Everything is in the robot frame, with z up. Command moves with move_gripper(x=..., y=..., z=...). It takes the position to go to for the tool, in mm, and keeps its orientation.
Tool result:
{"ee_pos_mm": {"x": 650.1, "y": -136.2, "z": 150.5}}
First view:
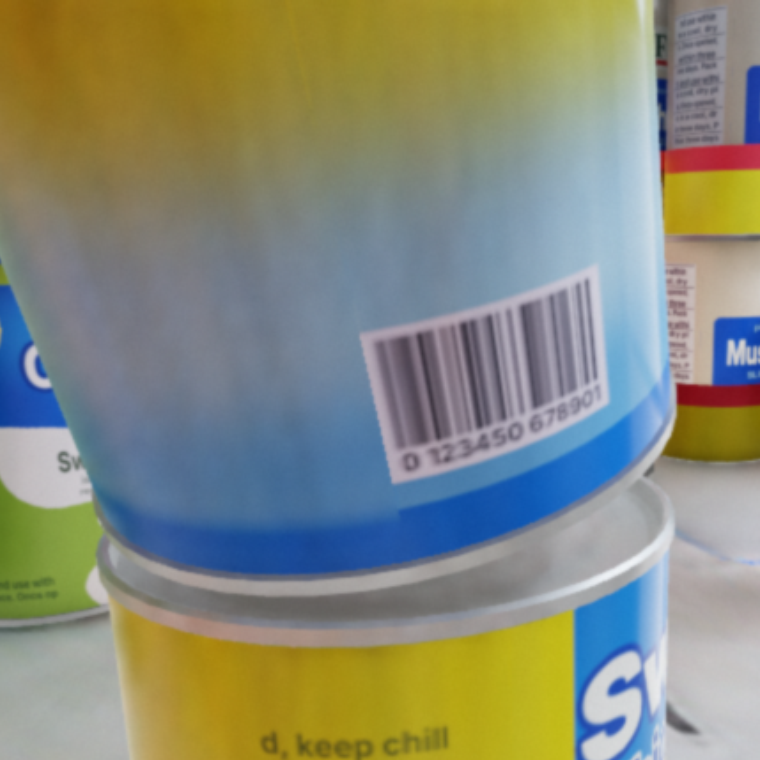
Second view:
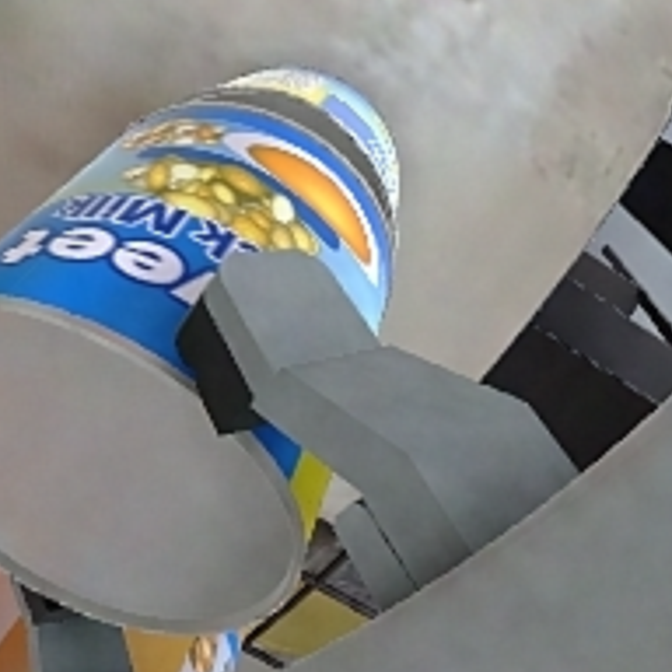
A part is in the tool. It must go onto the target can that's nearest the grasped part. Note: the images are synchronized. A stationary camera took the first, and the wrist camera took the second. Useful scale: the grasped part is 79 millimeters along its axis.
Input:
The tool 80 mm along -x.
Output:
move_gripper(x=570.1, y=-136.2, z=150.5)
